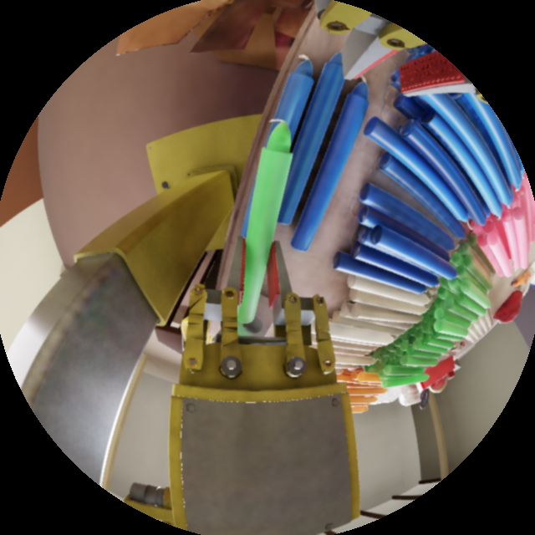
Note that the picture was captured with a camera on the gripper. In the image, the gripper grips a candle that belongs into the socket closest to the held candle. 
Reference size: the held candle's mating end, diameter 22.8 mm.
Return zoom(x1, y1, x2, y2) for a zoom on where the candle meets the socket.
zoom(190, 240, 290, 340)
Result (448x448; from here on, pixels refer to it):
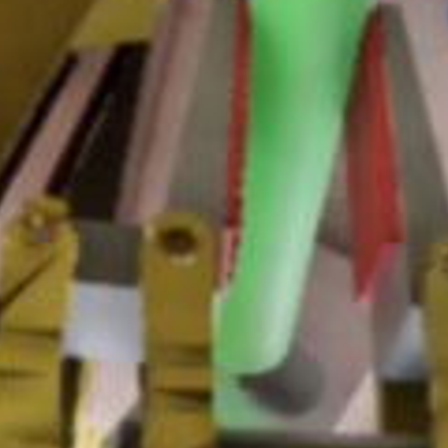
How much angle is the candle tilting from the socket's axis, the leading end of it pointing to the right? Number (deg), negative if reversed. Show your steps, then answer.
Leading end at x=245, y=341
50 mm back along its center line: x=270, y=206
If it were straight, that would be at x=290, y=215
The difference has a component of 22.1 px to the left
At about 4.34 px/mm, that's 22.1 / 4.34 = 5.1 mm
Its tail end leans asin(5.1 / 50) = 6° that way, so its leading end points to the right
Answer: 6
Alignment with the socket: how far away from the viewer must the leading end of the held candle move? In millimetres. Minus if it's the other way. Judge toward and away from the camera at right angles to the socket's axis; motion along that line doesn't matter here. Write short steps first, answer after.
Leading end at x=245, y=341, socket at x=281, y=376
Gap along the axis ≈ 16.1 mm
Pushed straight in, it lands at x=234, y=373
Its miss has a component of 13.8 px toward the viewer
Scale that way ≈ 2.78 px/mm
Offset = 13.8 / 2.78 = 5.0 mm
Answer: 5.0
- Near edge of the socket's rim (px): x=268, y=412
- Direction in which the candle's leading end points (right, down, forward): [-0.19, 0.80, 0.57]
